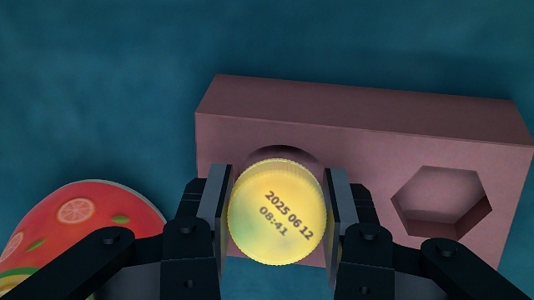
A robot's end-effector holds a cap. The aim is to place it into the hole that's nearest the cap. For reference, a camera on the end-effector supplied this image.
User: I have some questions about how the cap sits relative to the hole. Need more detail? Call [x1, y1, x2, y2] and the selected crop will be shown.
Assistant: [150, 40, 380, 270]
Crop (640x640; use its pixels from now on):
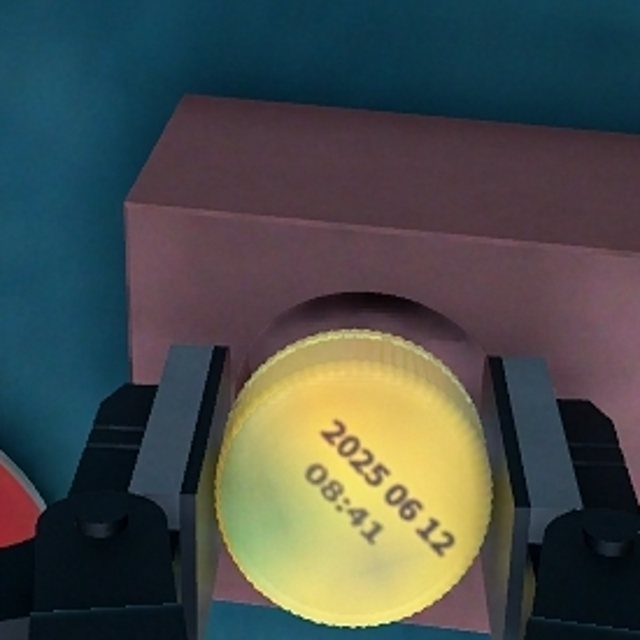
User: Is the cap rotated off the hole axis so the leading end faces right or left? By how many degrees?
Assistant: left, 3°
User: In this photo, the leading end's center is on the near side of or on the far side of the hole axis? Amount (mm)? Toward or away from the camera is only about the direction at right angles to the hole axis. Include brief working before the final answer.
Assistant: Leading end at (353, 457), hole at (368, 409)
Gap along the axis ≈ 16.3 mm
Pushed straight in, it lands at (370, 381)
Its miss has a component of 27.7 px to the near side
Scale that way ≈ 6.54 px/mm
Offset = 27.7 / 6.54 = 4.2 mm
So: near side, 4.2 mm
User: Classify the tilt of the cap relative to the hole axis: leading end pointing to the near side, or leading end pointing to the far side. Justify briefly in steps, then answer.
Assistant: If it were straight, the cap would be seen about 37° from end-on
It's seen about 16° from end-on
Its back end leans 37 - 16 = 21° to the near side, so its leading end points to the far side
So: far side
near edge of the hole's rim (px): (393, 295)
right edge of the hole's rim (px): (502, 438)
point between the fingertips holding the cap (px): (354, 447)
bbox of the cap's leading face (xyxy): [222, 328, 484, 581]
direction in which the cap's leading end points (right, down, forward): [0.02, -0.18, 0.98]
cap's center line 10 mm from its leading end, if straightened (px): (342, 509)
